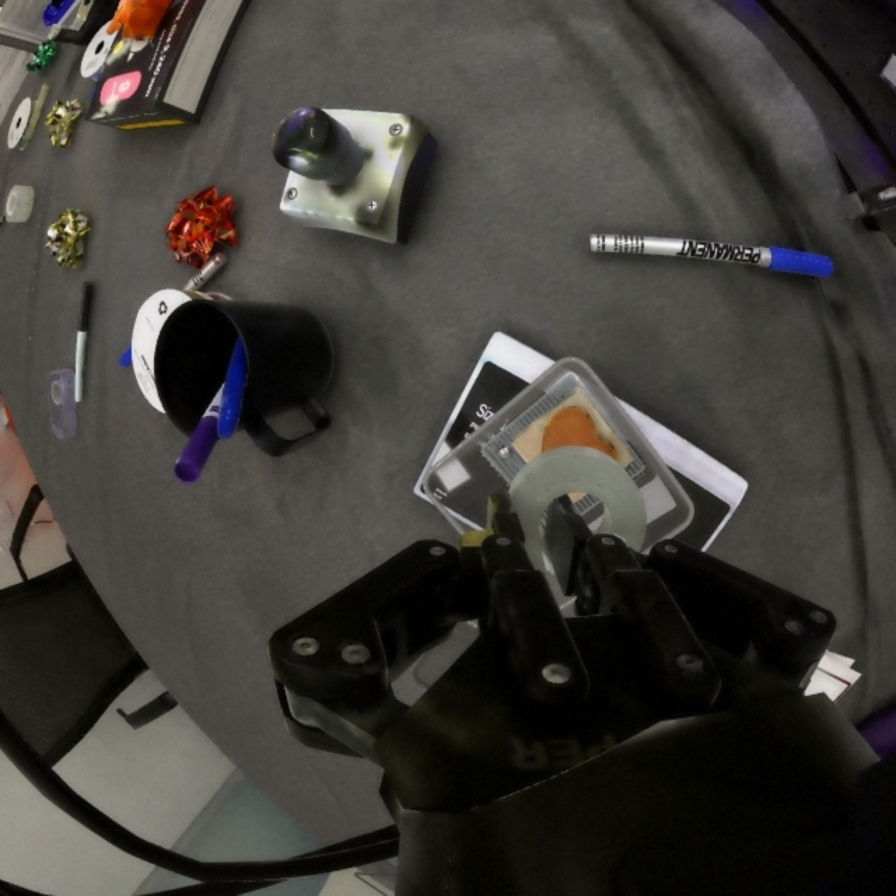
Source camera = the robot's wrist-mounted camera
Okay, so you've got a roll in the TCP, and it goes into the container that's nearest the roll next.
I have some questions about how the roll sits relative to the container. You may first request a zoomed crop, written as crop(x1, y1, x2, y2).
crop(340, 290, 820, 770)
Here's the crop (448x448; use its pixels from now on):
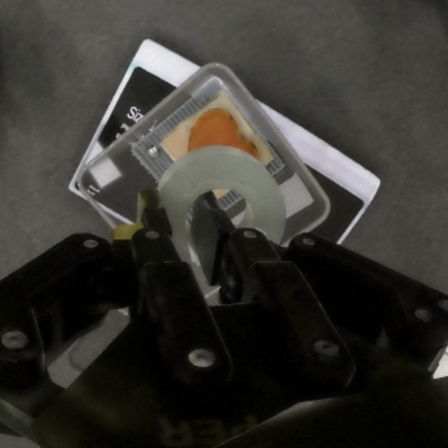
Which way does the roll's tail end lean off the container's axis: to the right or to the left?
right
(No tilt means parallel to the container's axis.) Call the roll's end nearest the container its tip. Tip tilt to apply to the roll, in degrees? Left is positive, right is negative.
-6.1°
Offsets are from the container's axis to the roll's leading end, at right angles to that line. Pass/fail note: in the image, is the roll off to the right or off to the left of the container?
Off to the right
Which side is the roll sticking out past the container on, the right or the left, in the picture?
right
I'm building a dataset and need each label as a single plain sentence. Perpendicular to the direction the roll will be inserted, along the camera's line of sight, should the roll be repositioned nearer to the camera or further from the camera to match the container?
It should be repositioned further from the camera.
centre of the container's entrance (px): (203, 196)
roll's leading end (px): (215, 206)
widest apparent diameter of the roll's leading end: 123 px
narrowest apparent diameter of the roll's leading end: 115 px
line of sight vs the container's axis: 20.9°
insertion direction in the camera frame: [0.26, -0.25, 0.93]
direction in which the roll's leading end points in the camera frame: [0.16, -0.20, 0.97]
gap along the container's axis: 28 mm
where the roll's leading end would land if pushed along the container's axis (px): (216, 185)
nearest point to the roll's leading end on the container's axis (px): (200, 219)
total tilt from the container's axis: 6.9°
